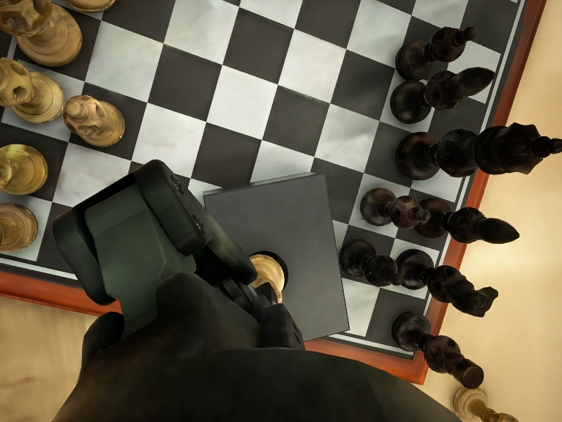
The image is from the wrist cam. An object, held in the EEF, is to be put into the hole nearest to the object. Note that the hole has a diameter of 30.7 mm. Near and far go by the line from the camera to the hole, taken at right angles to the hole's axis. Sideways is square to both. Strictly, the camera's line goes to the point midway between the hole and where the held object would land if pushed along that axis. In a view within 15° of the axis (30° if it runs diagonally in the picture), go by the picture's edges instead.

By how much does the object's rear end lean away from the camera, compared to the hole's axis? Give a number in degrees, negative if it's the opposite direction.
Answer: -6

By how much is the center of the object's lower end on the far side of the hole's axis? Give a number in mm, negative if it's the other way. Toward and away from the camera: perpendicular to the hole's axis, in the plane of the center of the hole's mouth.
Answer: -1.4

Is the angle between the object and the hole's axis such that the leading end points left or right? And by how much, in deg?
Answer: Right, 6°

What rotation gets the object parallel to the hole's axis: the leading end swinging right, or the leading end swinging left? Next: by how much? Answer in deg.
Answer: Left, 6°

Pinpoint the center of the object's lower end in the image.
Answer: (259, 277)

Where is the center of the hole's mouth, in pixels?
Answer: (263, 276)

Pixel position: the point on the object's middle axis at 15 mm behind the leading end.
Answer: (259, 284)

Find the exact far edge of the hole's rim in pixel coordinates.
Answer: (275, 297)

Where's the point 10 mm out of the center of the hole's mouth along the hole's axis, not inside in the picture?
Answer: (265, 280)

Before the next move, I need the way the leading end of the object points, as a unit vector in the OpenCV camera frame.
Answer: [-0.05, -0.06, 1.00]

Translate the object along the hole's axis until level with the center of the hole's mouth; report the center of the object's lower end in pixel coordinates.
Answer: (258, 276)
